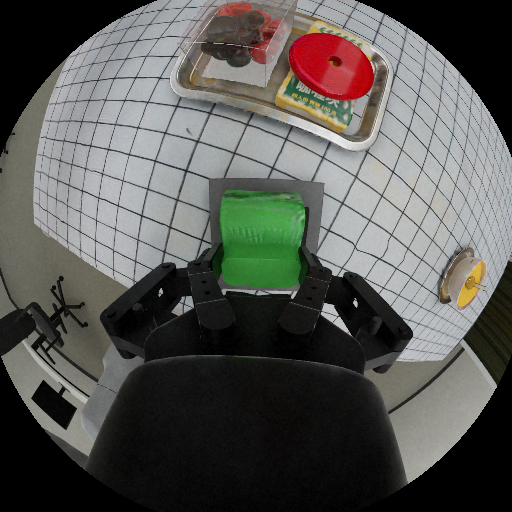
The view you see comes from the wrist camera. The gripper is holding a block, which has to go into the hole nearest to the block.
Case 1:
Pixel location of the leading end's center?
[260, 222]
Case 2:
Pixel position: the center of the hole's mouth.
[274, 237]
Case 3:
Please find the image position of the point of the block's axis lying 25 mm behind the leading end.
[260, 235]
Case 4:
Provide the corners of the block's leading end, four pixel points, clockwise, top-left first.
[225, 189], [298, 192], [290, 251], [229, 248]
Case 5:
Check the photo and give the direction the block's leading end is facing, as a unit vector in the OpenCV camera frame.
[0.04, -0.60, 0.80]
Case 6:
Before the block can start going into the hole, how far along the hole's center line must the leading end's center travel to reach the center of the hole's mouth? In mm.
Unclear from this far: roughly 0 to 21 mm. A closer look would help.
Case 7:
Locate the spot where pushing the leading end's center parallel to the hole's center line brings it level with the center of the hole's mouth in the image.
[261, 219]
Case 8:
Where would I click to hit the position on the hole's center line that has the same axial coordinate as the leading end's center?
[274, 241]
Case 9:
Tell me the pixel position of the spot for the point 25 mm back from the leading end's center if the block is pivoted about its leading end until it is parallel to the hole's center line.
[260, 229]
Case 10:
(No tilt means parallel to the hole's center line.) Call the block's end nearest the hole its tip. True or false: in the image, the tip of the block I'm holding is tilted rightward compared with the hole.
True
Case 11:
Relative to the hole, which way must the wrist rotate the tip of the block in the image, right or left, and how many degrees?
Left, 2 degrees
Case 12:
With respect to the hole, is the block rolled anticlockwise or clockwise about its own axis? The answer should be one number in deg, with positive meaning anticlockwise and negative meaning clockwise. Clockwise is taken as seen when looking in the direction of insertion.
0
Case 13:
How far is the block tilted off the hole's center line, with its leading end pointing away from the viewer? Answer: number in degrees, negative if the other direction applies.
-13
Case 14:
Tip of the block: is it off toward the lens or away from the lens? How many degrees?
Toward the lens, 13°
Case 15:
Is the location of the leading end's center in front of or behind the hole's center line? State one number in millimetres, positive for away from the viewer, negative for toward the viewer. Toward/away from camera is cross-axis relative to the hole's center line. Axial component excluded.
-20.0
